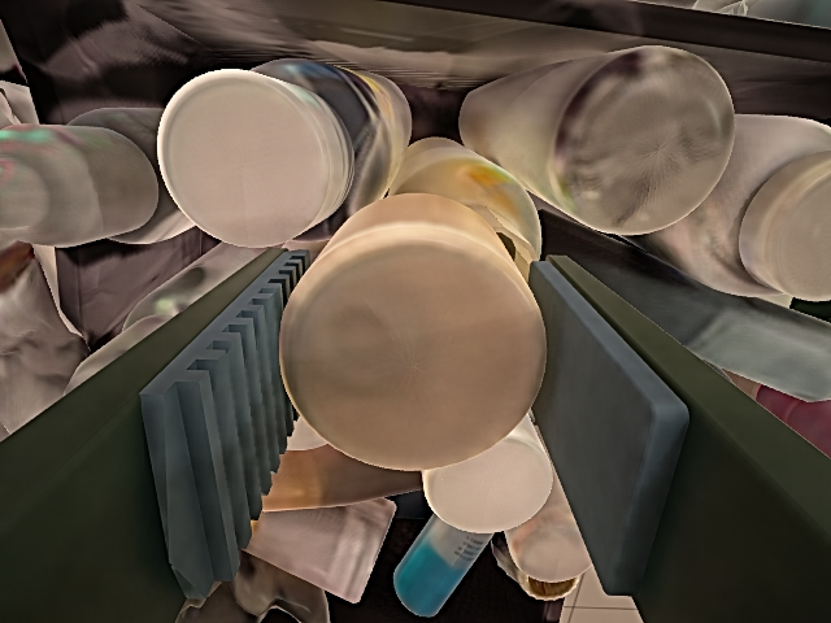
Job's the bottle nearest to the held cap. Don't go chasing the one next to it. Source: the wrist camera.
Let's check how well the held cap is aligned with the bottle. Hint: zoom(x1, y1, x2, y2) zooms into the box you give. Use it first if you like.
zoom(190, 40, 580, 430)
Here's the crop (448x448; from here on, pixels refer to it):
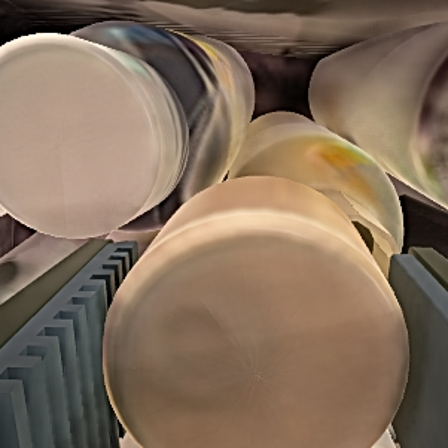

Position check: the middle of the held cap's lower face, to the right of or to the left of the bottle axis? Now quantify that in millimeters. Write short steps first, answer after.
Leading end at (259, 289), bottle at (331, 288)
Gap along the axis ≈ 20.9 mm
Pushed straight on, it lands at (258, 255)
Its miss has a component of 63.2 px to the left
Scale that way ≈ 4.6 px/mm
Offset = 63.2 / 4.6 = 13.7 mm
Answer: 13.7 mm left

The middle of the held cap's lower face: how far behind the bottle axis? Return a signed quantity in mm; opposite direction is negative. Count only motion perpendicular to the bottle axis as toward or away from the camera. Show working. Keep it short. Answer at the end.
Leading end at (259, 289), bottle at (331, 288)
Gap along the axis ≈ 20.9 mm
Pushed straight on, it lands at (258, 255)
Its miss has a component of 50.1 px toward the viewer
Scale that way ≈ 4.35 px/mm
Offset = 50.1 / 4.35 = 11.5 mm
Answer: -11.5

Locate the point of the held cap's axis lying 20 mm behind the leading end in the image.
(259, 334)

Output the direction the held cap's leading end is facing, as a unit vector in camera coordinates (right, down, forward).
[0.00, -0.37, 0.93]

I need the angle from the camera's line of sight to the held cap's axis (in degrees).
19

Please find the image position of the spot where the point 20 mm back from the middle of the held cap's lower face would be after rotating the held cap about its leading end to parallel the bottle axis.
(262, 337)
